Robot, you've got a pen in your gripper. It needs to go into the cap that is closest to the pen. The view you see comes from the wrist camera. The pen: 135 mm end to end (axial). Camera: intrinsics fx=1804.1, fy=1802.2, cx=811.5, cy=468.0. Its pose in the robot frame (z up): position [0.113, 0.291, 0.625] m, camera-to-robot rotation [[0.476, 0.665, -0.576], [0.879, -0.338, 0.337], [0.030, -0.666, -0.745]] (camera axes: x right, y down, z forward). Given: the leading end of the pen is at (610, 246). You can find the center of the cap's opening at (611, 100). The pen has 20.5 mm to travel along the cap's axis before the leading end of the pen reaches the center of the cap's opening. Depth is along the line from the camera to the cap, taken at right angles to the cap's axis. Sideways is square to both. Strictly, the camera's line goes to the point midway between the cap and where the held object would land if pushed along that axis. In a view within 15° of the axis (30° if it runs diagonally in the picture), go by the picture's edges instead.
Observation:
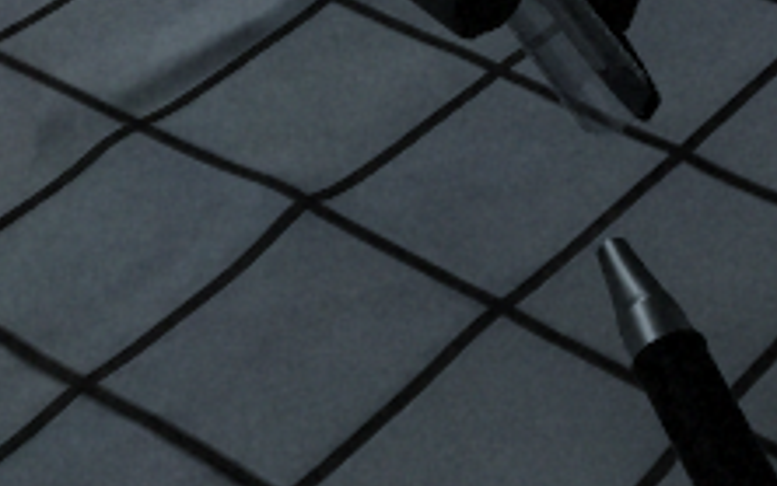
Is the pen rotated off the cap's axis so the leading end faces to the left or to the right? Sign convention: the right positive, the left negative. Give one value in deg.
6

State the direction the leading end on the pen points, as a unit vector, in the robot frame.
[-0.97, 0.01, 0.22]

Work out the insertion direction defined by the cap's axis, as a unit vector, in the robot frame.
[-1.00, 0.00, -0.01]

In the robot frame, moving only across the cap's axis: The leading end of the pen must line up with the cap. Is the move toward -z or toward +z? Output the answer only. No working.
+z

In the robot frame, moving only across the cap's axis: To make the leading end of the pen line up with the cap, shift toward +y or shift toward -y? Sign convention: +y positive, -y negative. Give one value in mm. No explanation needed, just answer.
9.5

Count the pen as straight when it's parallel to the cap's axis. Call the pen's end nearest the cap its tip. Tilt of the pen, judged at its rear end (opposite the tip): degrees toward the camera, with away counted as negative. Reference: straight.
-12°

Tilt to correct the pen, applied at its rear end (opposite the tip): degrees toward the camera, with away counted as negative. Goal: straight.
12°

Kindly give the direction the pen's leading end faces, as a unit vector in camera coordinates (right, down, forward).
[-0.44, -0.80, 0.40]

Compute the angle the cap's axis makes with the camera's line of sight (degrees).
42°

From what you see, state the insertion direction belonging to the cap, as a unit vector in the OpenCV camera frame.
[-0.48, -0.66, 0.58]

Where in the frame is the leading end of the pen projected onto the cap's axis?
(687, 199)

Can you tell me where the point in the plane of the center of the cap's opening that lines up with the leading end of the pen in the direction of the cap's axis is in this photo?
(538, 143)
